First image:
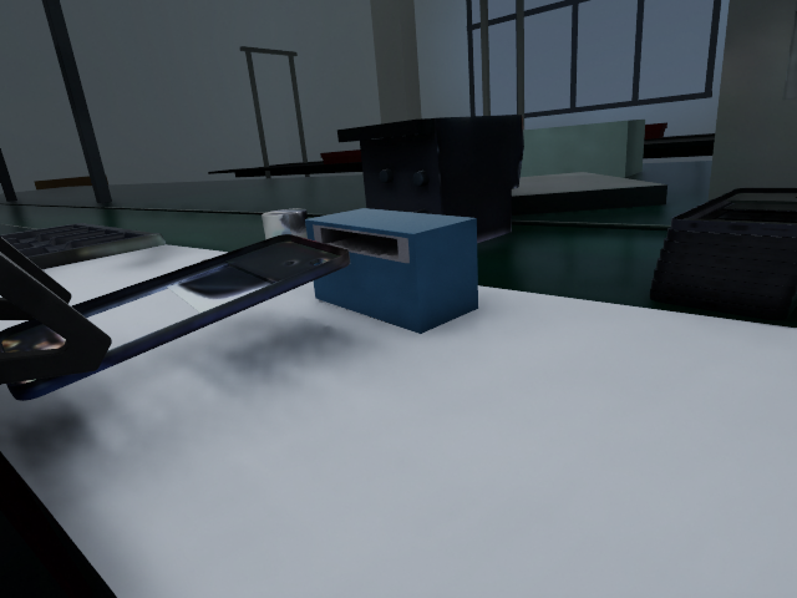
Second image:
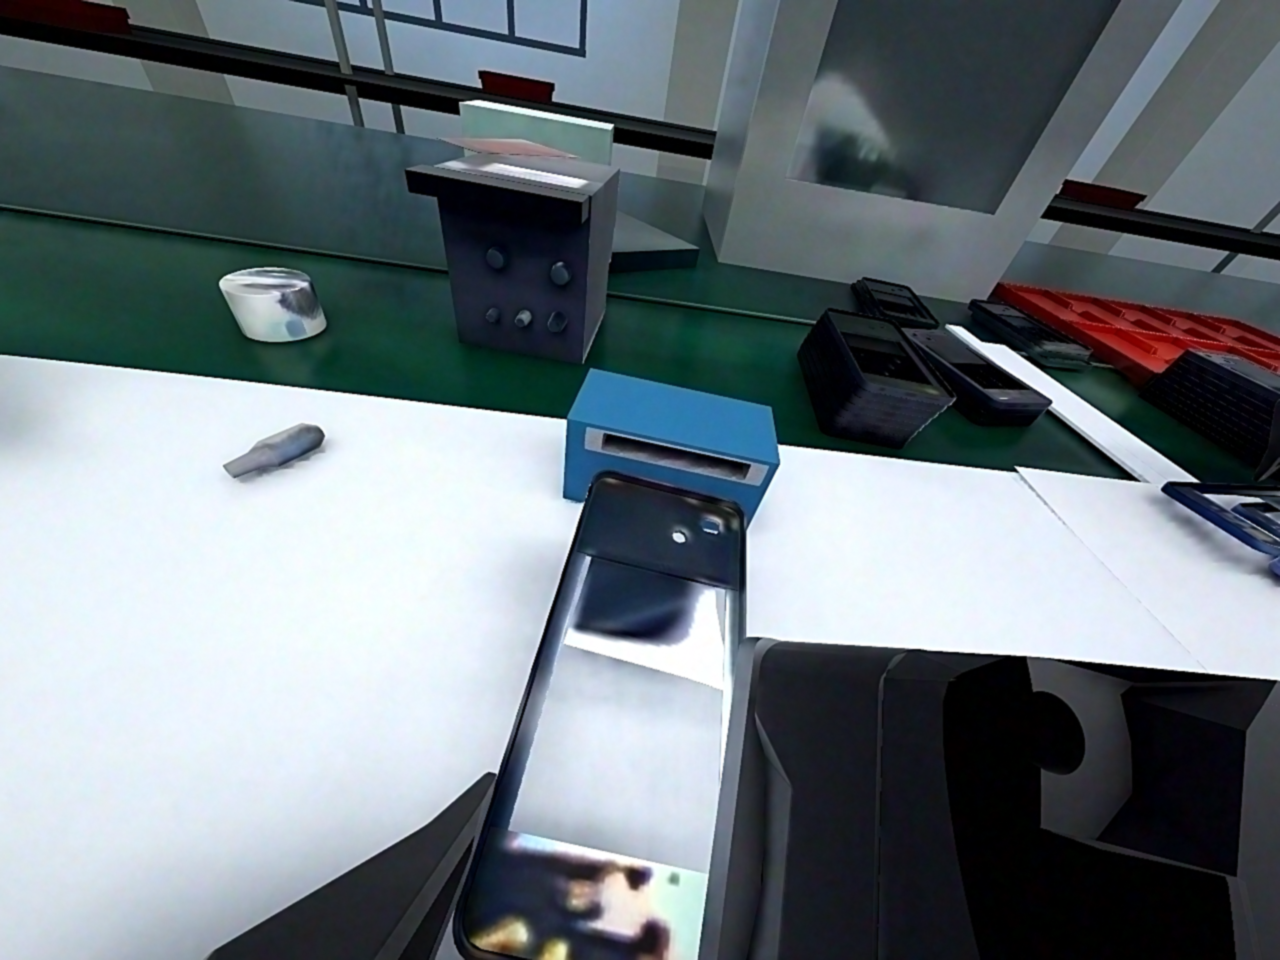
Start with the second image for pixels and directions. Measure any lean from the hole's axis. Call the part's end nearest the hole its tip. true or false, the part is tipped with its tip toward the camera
true
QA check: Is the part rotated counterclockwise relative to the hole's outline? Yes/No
No
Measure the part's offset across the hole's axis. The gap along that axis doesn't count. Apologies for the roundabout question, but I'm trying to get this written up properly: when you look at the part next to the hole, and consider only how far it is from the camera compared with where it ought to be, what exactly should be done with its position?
Move it farther from the camera
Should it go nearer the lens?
No
